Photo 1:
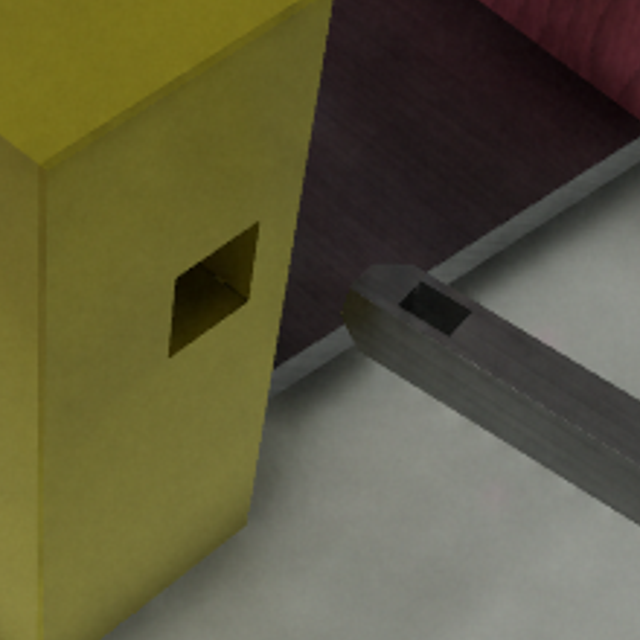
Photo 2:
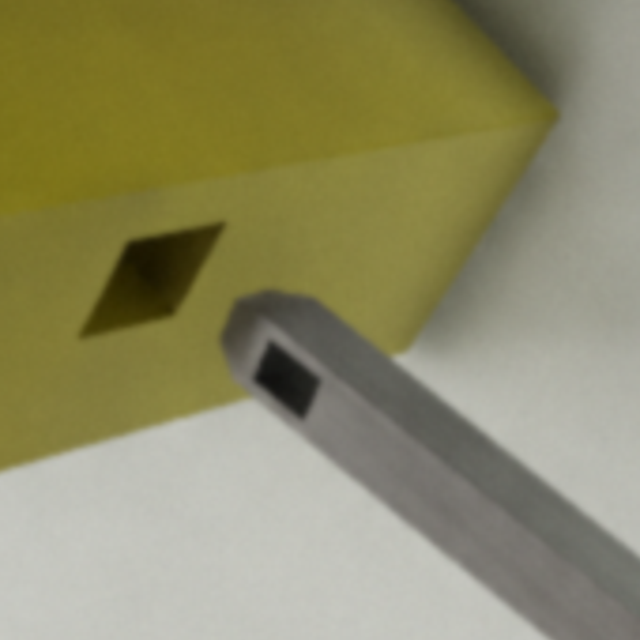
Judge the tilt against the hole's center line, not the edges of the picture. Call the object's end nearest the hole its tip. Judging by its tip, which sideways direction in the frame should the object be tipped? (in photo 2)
Right

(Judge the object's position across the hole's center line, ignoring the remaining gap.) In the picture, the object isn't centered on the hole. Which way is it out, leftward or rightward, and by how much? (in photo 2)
Rightward, 4 mm

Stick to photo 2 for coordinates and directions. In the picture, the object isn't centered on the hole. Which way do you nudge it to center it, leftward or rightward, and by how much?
Leftward, 4 mm

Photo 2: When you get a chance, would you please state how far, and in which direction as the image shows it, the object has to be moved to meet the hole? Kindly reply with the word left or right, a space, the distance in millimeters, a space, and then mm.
left 4 mm

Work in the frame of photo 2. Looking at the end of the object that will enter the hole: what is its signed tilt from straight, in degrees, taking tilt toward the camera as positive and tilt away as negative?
-3°

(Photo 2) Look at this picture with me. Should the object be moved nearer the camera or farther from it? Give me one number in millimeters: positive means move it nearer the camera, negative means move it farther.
-9 mm
